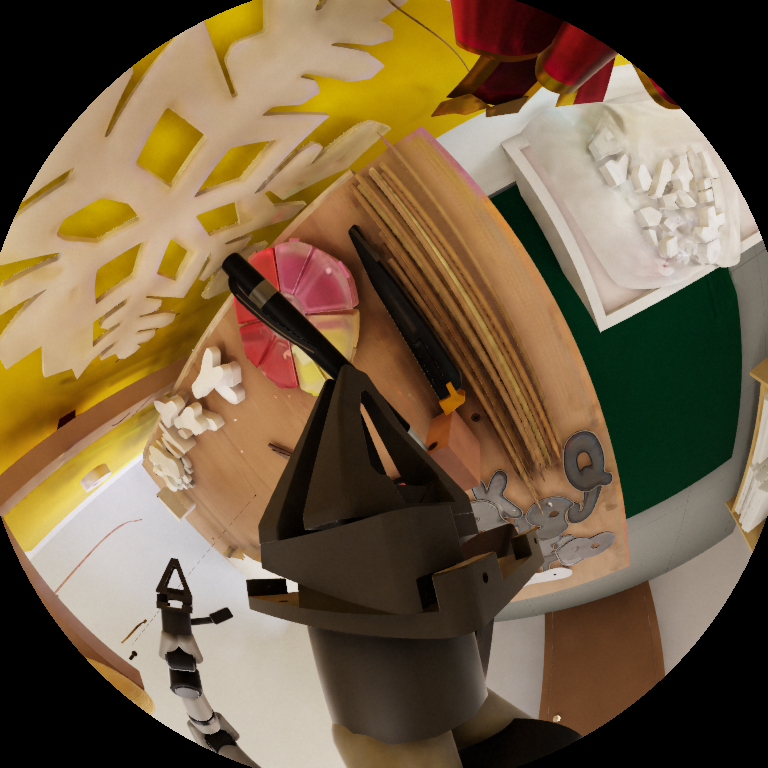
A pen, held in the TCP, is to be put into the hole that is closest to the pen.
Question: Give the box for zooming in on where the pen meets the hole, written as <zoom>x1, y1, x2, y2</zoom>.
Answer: <zoom>390, 420, 490, 520</zoom>
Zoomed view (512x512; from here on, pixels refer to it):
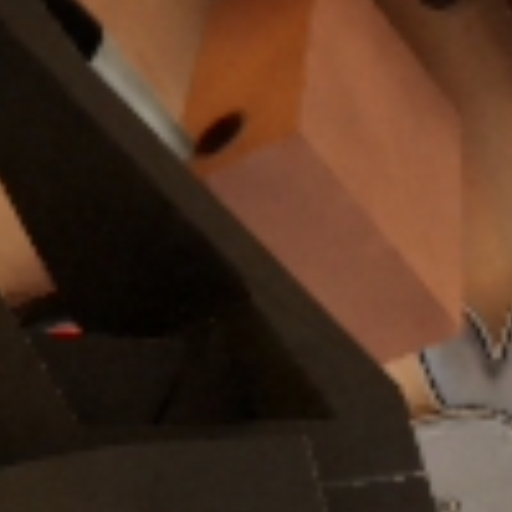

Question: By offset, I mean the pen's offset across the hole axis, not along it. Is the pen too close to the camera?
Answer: Yes.

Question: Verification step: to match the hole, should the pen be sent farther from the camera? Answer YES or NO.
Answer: YES

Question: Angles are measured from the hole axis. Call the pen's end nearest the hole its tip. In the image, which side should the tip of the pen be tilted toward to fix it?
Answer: Left
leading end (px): (188, 155)
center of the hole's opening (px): (218, 134)
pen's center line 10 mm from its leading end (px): (134, 105)
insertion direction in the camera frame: [0.64, 0.76, 0.15]
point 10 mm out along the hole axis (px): (166, 73)
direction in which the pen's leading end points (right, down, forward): [0.67, 0.66, 0.33]
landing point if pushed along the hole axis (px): (197, 165)
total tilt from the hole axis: 12°
